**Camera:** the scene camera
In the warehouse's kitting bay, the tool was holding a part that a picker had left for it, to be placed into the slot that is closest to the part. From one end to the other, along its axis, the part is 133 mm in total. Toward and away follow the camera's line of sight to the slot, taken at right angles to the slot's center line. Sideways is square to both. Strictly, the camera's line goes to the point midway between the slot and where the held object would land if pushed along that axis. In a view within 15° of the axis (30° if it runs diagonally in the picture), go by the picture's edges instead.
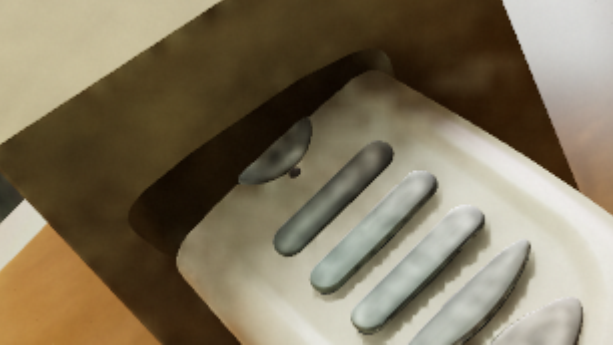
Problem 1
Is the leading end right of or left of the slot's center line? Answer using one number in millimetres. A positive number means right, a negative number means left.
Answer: 0.3
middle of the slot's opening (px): (273, 159)
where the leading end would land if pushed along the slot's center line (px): (275, 159)
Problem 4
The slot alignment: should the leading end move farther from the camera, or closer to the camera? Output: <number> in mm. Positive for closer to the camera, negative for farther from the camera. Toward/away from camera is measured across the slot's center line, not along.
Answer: 0.3
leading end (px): (289, 182)
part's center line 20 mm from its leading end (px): (361, 240)
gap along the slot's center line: 6.5 mm
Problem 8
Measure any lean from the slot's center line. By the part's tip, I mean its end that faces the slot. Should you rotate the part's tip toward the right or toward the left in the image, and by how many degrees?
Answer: Toward the right, 13°
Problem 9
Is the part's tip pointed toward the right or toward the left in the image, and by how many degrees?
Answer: Toward the left, 13°
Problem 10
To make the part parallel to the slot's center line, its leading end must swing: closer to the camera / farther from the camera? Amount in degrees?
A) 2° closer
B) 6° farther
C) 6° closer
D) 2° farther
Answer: A
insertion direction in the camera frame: [-0.43, -0.56, 0.71]
